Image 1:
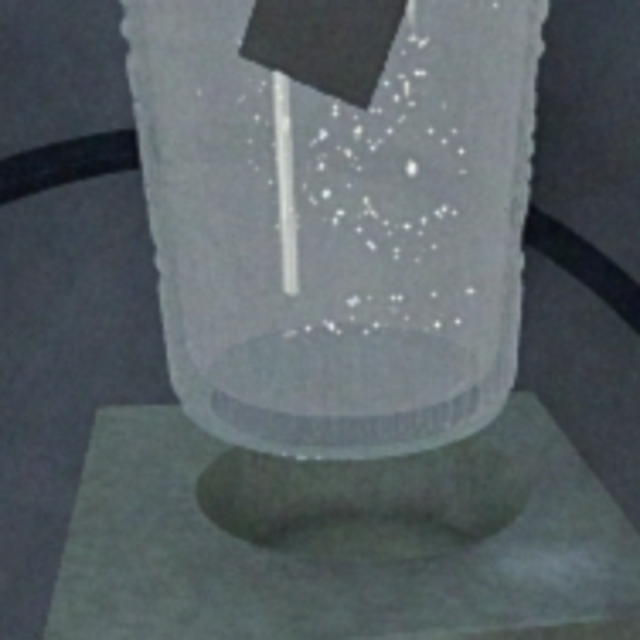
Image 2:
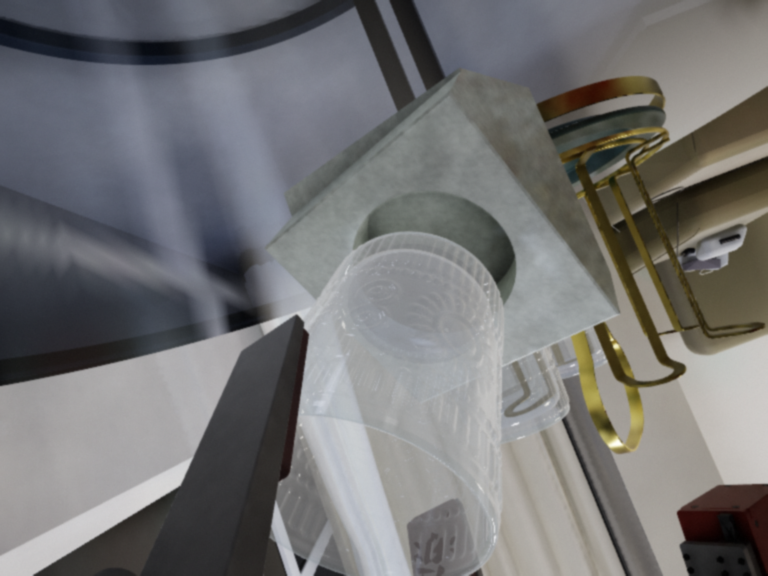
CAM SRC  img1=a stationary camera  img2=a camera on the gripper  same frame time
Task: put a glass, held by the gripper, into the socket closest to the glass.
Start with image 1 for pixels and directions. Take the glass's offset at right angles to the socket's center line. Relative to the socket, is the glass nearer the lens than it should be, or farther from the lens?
Nearer

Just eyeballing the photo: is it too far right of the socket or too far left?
It's too far left.

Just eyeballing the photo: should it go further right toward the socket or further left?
It should go further right.

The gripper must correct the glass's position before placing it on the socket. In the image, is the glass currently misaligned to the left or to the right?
To the left
